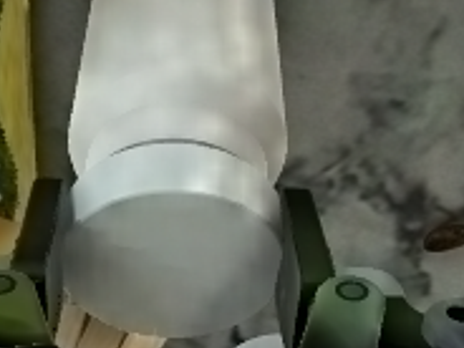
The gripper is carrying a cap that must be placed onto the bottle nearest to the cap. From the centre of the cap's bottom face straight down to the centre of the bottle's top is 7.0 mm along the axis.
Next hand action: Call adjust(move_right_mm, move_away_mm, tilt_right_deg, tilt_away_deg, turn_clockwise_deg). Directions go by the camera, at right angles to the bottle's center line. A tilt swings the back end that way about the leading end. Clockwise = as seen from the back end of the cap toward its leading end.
adjust(0.3, 2.4, -1, -2, 0)
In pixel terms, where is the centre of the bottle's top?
(174, 209)
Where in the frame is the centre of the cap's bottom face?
(172, 224)
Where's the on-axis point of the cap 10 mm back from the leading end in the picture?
(172, 260)
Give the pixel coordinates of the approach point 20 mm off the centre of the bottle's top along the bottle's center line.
(172, 278)
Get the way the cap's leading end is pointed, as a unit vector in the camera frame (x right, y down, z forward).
[0.01, -0.67, 0.74]
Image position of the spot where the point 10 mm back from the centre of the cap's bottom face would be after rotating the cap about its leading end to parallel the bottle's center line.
(171, 259)
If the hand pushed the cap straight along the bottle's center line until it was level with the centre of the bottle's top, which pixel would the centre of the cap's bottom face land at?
(173, 201)
